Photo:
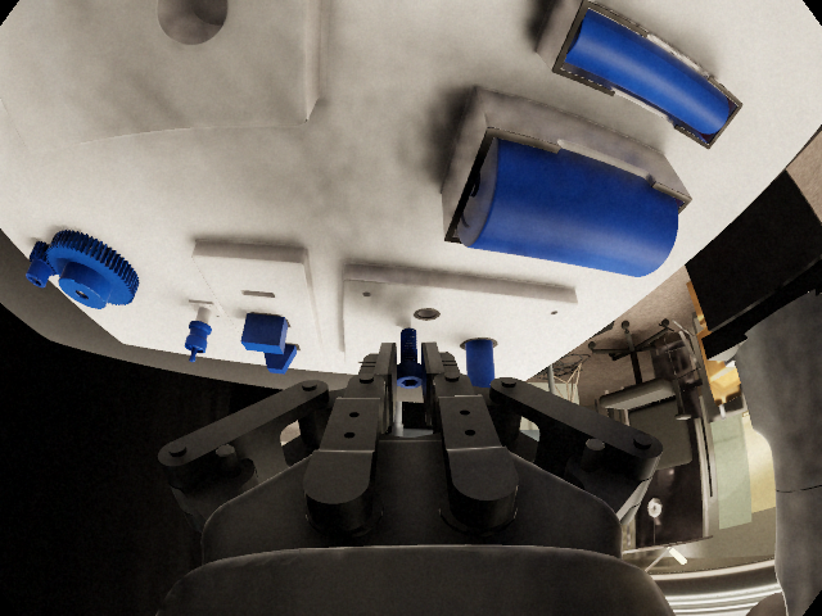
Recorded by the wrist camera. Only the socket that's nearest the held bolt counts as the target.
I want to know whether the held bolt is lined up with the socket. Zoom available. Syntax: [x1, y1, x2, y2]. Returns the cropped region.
[340, 290, 470, 420]
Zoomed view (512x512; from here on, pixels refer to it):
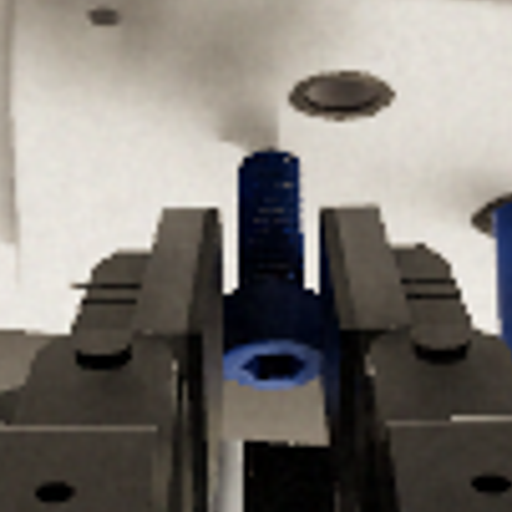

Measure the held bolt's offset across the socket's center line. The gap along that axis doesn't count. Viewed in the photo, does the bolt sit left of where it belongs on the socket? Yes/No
Yes

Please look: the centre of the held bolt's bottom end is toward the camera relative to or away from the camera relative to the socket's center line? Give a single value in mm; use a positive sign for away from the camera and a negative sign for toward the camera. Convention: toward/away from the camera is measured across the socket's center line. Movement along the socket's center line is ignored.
12.6

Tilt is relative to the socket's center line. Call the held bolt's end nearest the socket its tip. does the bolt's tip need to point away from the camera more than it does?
no

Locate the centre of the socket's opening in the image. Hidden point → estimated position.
(341, 97)

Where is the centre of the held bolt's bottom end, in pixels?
(269, 165)

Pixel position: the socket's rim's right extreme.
(378, 97)

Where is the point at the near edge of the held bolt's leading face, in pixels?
(268, 146)

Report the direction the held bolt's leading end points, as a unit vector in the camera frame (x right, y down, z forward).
[-0.02, -0.78, 0.63]

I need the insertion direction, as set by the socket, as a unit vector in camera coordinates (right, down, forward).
[0.01, -0.88, 0.47]

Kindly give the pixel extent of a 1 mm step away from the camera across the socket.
3.8

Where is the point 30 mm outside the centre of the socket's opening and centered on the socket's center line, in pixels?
(342, 339)

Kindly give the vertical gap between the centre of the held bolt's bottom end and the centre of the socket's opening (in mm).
3.3 mm

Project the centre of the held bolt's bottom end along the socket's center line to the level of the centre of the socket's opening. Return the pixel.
(269, 141)

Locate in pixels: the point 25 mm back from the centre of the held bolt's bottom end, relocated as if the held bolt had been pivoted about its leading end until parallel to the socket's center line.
(265, 355)
